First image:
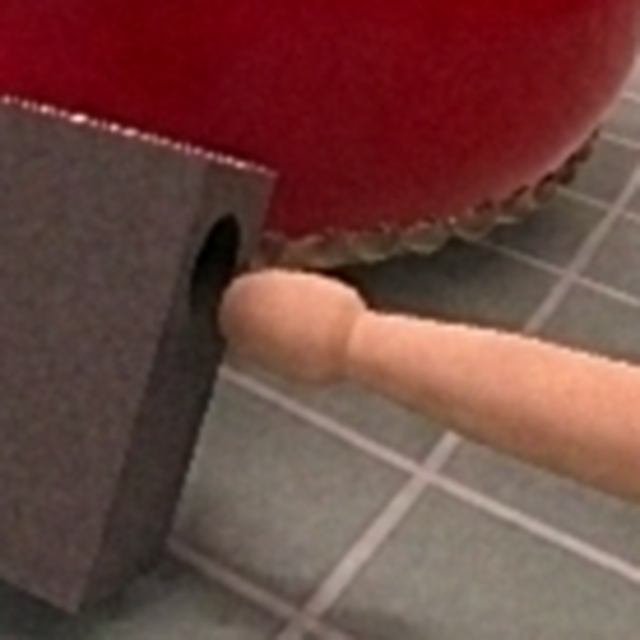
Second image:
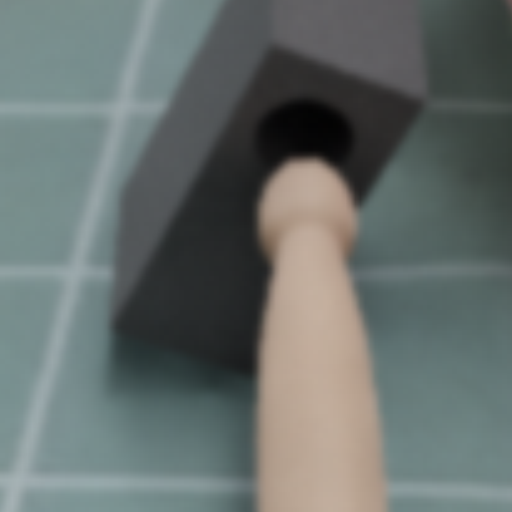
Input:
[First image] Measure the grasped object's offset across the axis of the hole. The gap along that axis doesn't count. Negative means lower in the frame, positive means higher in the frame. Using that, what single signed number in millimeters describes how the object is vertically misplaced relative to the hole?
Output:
-4 mm
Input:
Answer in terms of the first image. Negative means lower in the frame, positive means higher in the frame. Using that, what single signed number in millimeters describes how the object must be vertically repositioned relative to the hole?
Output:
+4 mm
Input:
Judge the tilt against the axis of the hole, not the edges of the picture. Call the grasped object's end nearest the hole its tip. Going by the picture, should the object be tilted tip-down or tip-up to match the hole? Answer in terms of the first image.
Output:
tip-up
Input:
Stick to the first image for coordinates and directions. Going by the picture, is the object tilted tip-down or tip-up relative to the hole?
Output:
tip-down
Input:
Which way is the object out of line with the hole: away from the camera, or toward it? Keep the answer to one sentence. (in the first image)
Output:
It is out of line away from the camera.
